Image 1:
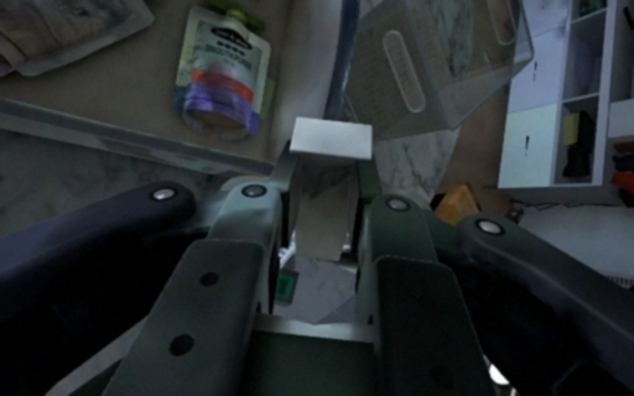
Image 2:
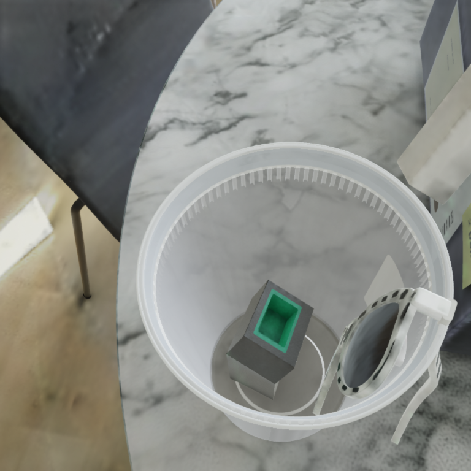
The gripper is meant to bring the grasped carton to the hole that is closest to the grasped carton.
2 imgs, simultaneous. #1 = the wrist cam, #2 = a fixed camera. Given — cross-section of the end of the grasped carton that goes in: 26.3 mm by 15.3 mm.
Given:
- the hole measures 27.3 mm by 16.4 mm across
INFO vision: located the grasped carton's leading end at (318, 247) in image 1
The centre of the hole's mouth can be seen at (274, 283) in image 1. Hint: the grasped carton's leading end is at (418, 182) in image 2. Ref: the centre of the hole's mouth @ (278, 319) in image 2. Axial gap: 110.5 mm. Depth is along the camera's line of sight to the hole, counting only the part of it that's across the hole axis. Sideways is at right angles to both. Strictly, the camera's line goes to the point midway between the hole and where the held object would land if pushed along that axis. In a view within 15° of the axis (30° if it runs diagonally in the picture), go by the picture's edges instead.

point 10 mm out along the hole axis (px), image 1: (277, 280)
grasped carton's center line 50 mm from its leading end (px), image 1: (323, 206)
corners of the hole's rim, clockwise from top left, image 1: (263, 270), (290, 279), (286, 296), (257, 287)
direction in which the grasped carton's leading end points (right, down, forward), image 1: [-0.04, 0.53, 0.85]
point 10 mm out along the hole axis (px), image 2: (287, 310)
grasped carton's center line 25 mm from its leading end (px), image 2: (463, 125)
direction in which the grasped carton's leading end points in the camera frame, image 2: [-0.49, 0.76, 0.43]
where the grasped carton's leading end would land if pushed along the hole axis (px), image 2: (279, 319)
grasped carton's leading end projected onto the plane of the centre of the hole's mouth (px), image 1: (274, 282)
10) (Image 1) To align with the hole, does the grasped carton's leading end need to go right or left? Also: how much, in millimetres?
right, 0.4 mm
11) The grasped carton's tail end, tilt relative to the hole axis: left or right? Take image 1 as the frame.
left
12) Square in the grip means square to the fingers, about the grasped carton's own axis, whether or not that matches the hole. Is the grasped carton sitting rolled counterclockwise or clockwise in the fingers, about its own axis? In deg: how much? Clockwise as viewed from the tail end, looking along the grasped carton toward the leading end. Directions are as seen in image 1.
clockwise, 1.0 deg
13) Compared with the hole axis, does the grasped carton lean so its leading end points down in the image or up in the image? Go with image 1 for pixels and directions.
down
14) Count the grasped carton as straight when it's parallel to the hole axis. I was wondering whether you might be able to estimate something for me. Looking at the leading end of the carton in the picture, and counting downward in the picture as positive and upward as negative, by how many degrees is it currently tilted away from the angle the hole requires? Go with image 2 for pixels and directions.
+7.0°
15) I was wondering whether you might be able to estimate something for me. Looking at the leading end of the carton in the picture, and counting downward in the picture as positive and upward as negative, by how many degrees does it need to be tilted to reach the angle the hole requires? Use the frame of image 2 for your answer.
-7.0°
